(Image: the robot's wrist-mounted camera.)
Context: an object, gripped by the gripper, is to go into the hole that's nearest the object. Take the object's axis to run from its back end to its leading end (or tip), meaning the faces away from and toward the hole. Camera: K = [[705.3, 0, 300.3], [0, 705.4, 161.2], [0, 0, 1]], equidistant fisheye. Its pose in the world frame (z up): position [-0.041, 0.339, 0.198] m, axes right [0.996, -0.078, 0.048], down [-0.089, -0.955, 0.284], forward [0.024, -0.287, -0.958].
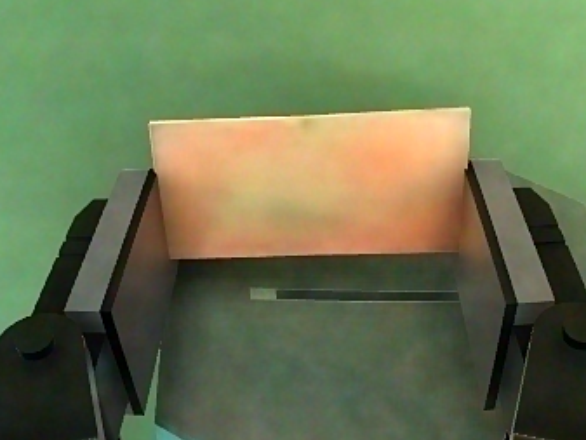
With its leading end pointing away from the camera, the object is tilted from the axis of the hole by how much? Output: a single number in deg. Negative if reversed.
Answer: -15
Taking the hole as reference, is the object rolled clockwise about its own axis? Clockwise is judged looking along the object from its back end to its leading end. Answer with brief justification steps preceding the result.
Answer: Across its leading end, its midline runs from (167, 260) to (461, 249)
Matched to the hole, that would run from (164, 269) to (458, 241)
So it's rolled about 6° clockwise
Final answer: Yes
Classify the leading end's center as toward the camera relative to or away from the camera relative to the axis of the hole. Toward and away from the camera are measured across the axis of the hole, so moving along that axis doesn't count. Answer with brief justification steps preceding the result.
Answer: Leading end at (312, 256), hole at (414, 296)
Gap along the axis ≈ 11.7 mm
Pushed straight in, it lands at (304, 297)
Its miss has a component of 30.2 px toward the camera
Scale that way ≈ 4.21 px/mm
Offset = 30.2 / 4.21 = 7.2 mm
Final answer: Toward
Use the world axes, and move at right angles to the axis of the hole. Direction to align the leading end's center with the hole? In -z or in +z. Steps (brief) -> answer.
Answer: Move right ≈ 19.8 mm, along [0.93, -0.28, 0.25]
Move away from the camera ≈ 7.2 mm, along [0.34, 0.37, -0.86]
z: 19.8 × 0.25 + 7.2 × -0.86 = -1.2 mm
Final answer: -z
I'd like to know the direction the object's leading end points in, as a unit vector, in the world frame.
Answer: [0.00, -0.99, -0.13]
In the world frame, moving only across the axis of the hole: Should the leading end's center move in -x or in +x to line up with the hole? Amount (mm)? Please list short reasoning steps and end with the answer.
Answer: Move right ≈ 19.8 mm, along [0.93, -0.28, 0.25]
Move away from the camera ≈ 7.2 mm, along [0.34, 0.37, -0.86]
x: 19.8 × 0.93 + 7.2 × 0.34 = 20.9 mm
Final answer: 20.9 mm +x
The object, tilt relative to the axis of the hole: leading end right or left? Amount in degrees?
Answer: 15° right
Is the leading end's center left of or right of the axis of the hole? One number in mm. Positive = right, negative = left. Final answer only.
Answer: -19.8
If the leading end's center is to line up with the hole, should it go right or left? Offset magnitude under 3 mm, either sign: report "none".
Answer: Right
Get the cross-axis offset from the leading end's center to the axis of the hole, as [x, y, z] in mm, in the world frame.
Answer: [20.8, -2.9, -1.3]
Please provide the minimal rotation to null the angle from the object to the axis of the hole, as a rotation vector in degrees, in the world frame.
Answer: [19, 1, -9]
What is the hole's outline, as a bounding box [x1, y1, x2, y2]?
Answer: [275, 289, 541, 300]
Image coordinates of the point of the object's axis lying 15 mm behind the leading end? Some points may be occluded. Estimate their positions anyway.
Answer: (305, 177)
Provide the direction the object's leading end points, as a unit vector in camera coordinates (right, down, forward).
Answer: [0.08, 0.91, 0.41]
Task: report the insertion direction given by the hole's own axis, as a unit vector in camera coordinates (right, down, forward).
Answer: [-0.11, 0.73, 0.67]
